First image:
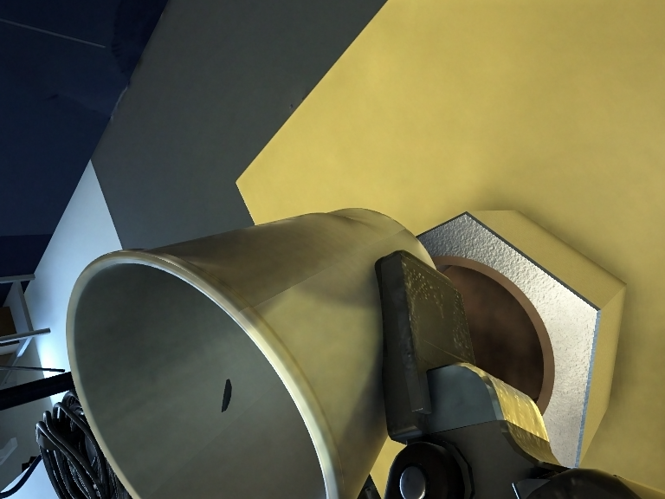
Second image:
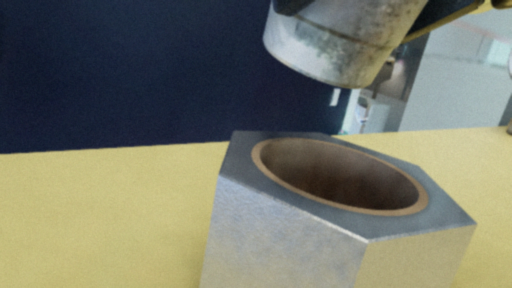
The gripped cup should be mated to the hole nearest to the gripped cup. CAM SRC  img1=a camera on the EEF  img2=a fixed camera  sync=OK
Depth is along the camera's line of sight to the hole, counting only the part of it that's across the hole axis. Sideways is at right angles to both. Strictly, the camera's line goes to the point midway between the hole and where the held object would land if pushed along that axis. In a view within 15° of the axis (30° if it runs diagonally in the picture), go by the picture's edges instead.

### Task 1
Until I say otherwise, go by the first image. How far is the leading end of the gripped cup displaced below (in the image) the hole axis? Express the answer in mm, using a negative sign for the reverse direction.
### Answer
-29.4

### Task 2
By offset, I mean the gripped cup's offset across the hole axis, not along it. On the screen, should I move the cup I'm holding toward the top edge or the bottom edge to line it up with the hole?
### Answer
bottom
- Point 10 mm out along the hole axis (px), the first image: (439, 358)
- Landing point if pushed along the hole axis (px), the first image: (423, 272)
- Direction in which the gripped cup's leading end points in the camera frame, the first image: [0.52, -0.29, 0.81]
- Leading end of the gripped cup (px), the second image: (315, 62)
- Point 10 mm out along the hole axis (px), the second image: (343, 144)
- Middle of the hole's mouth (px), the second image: (336, 168)

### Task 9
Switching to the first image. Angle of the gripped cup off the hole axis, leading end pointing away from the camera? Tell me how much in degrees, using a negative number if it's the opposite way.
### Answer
1

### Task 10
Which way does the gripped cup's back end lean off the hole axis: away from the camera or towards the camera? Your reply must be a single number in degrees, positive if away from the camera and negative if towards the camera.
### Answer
-1

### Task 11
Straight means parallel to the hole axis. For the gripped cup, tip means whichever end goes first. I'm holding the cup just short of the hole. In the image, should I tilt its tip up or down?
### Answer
Down

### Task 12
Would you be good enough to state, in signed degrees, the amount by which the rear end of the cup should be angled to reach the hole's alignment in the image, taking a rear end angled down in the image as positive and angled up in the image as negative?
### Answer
-15°
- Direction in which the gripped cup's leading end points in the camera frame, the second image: [-0.32, 0.81, 0.50]
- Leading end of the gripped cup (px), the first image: (366, 285)
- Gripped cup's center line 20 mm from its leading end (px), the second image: (335, 15)
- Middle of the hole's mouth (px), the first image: (452, 351)
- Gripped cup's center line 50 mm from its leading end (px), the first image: (259, 370)
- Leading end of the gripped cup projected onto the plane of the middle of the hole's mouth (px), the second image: (296, 141)
